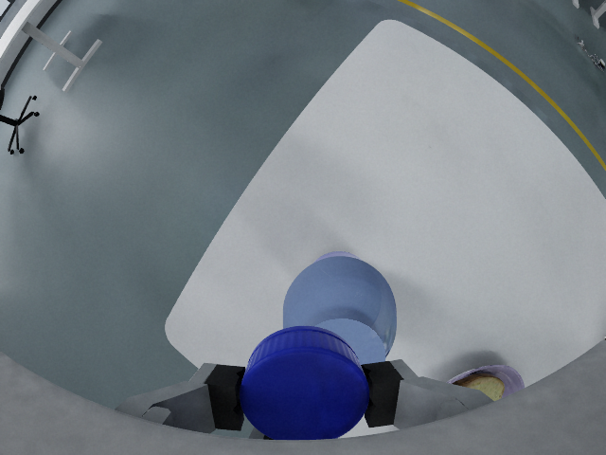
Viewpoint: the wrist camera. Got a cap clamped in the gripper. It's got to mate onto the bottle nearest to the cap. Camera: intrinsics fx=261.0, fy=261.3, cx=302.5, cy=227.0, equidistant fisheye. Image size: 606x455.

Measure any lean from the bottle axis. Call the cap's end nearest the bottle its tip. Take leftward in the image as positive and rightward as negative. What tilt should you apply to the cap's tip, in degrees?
-8°
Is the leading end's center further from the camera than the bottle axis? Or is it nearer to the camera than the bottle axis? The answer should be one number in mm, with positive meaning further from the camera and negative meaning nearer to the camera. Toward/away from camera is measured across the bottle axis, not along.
3.8
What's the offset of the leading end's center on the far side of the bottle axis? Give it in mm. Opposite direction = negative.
3.8
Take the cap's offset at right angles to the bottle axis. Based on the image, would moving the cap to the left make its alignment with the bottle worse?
Yes
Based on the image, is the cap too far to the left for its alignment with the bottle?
Yes
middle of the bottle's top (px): [341, 360]
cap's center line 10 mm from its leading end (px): [304, 390]
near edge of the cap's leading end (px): [307, 325]
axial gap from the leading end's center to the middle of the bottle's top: 8.9 mm
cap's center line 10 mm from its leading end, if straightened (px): [299, 389]
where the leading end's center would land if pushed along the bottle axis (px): [306, 365]
